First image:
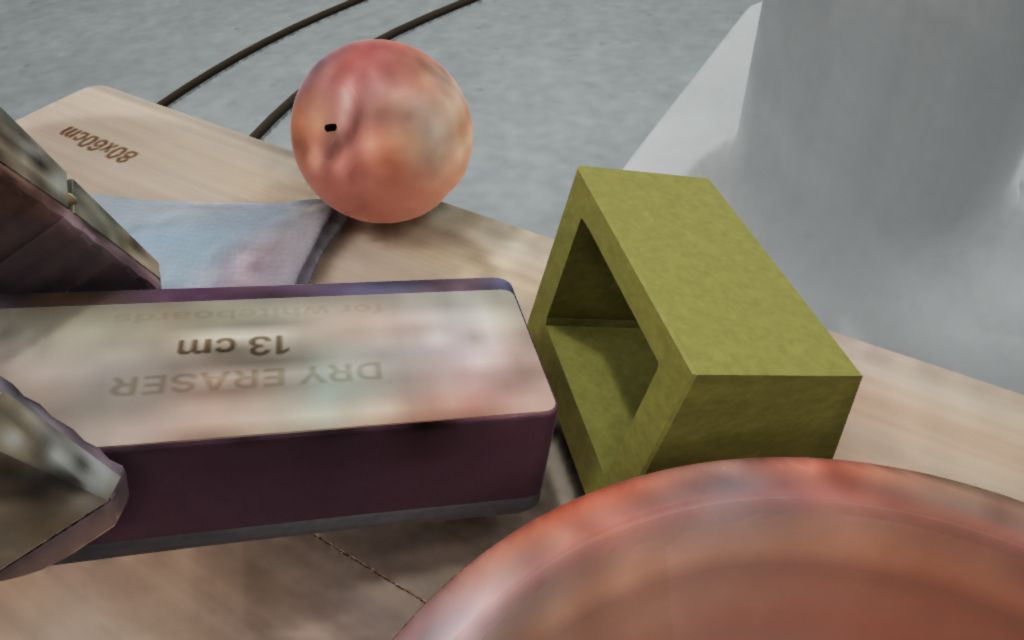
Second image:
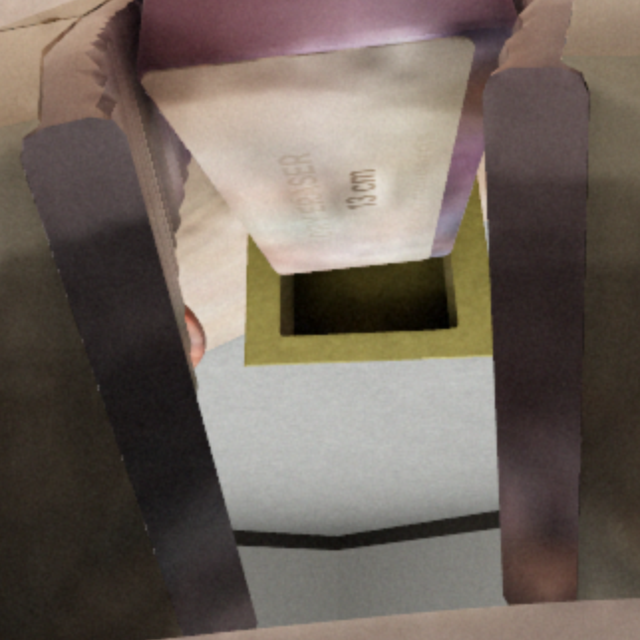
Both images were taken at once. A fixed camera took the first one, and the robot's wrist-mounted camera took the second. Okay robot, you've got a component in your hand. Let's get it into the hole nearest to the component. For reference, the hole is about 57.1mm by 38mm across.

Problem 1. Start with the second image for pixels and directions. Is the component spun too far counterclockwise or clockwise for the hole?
Counterclockwise
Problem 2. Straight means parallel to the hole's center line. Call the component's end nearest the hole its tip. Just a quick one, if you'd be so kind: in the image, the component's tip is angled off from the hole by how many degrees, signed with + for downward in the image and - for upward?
+6°
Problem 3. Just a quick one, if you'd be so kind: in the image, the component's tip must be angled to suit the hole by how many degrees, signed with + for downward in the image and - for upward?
-6°
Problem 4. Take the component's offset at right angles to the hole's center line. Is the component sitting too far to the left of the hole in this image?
Yes
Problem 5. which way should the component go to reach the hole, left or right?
right
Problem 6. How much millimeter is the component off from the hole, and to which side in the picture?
1.5 mm to the left
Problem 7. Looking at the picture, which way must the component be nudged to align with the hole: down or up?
Down
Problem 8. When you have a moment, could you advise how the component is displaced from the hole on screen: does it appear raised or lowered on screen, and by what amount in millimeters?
Raised, 16.1 mm
